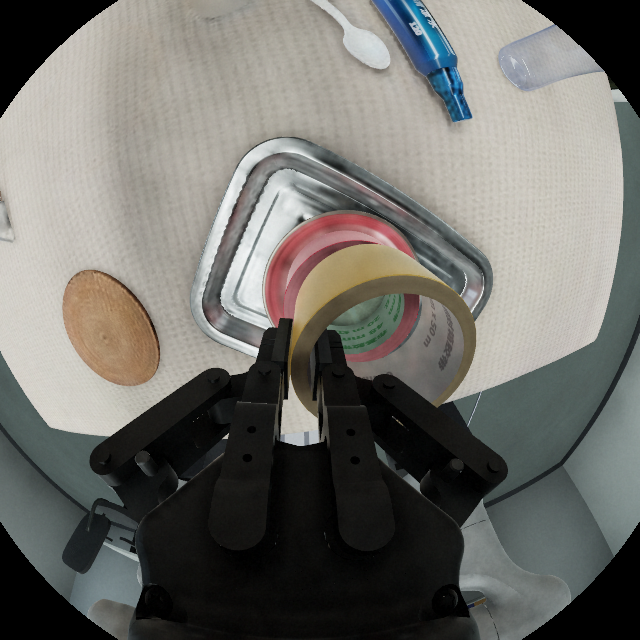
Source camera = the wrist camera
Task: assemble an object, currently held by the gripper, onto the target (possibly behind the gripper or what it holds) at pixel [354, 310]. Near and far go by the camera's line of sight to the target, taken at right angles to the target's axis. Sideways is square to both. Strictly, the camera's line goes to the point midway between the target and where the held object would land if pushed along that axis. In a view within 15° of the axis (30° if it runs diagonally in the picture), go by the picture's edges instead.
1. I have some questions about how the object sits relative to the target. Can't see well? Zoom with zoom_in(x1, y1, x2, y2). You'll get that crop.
zoom_in(230, 150, 500, 420)
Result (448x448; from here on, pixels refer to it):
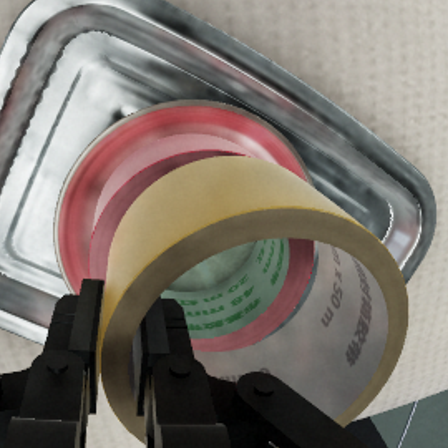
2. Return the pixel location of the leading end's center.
(226,272)
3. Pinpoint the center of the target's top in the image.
(206,266)
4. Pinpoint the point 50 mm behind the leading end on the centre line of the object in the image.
(260,352)
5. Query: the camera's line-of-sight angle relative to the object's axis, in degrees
30 degrees
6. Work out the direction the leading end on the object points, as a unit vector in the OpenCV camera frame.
[-0.04, -0.47, 0.88]
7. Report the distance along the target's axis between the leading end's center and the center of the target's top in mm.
20 mm
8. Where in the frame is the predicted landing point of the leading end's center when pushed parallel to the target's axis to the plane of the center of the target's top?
(216,252)
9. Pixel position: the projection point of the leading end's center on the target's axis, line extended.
(216,288)
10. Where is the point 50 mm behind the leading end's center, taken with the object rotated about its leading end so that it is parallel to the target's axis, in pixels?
(264,349)
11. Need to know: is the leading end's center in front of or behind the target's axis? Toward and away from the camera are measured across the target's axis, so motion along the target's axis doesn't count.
in front
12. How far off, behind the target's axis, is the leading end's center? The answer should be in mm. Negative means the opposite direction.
-4
